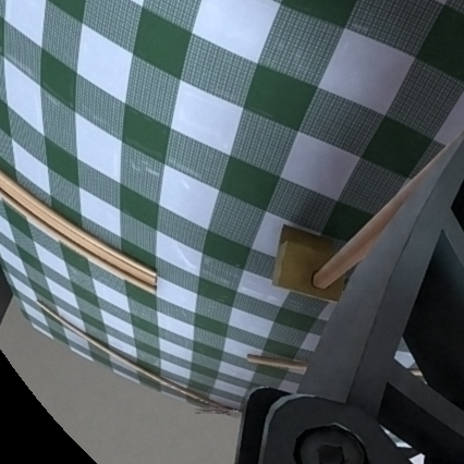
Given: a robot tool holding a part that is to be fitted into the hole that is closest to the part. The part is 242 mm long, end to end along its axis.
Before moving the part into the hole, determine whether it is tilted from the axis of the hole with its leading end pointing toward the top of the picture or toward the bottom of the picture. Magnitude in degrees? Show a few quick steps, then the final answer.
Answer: Leading end at (319, 281)
50 mm back along its center line: (348, 256)
If it were straight, that would be at (343, 281)
The difference has a component of 25.7 px toward the top of the picture
At about 2.71 px/mm, that's 25.7 / 2.71 = 9.5 mm
Its tail end leans asin(9.5 / 50) = 11° that way, so its leading end points toward the bottom of the picture
Answer: down, 11 degrees

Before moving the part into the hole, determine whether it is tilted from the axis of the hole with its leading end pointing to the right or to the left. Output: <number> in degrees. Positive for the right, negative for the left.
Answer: -1

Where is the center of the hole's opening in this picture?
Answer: (321, 280)

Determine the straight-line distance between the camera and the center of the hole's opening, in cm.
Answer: 22.4 cm

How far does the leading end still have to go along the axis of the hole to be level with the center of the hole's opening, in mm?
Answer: Can't tell exactly from nearly end-on: probably 0 to 20 mm. A side view would help.

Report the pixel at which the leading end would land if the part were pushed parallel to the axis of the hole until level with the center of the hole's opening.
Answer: (318, 281)
